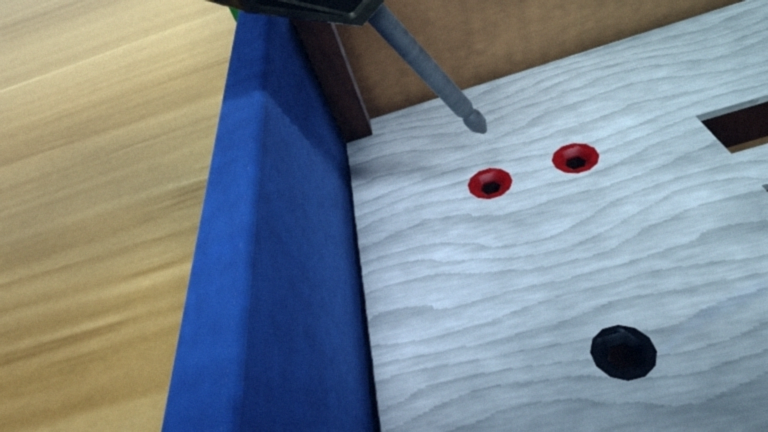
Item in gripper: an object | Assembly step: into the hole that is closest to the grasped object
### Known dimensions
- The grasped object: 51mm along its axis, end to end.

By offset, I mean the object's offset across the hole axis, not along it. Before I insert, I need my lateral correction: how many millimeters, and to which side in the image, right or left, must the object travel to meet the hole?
1.0 mm, left
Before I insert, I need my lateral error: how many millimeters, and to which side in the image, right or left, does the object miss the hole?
1.0 mm, right
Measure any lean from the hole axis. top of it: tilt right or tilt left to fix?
right
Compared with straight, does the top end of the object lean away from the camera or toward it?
toward
